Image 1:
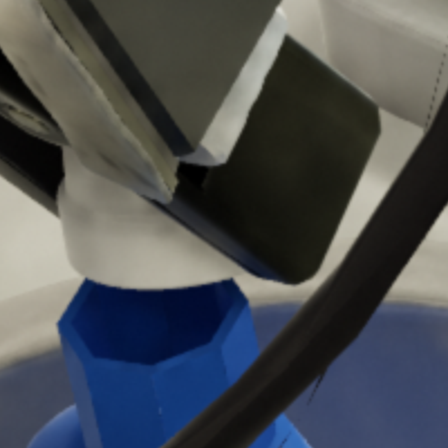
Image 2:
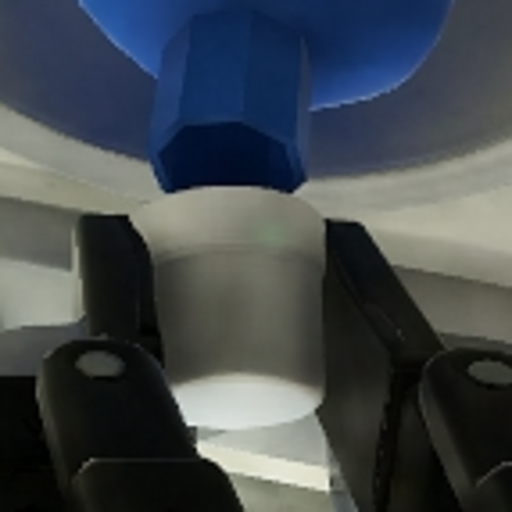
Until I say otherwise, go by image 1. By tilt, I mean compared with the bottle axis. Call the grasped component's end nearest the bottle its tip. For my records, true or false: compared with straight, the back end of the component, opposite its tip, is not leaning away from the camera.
False

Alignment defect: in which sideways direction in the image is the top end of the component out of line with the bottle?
Right

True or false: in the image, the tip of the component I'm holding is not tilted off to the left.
False

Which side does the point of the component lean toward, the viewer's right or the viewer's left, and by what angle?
The viewer's left, 4°

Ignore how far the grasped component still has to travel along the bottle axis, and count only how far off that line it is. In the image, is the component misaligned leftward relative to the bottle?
No

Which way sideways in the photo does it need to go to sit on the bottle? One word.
left

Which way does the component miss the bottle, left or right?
right

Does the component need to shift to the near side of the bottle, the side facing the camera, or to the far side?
near
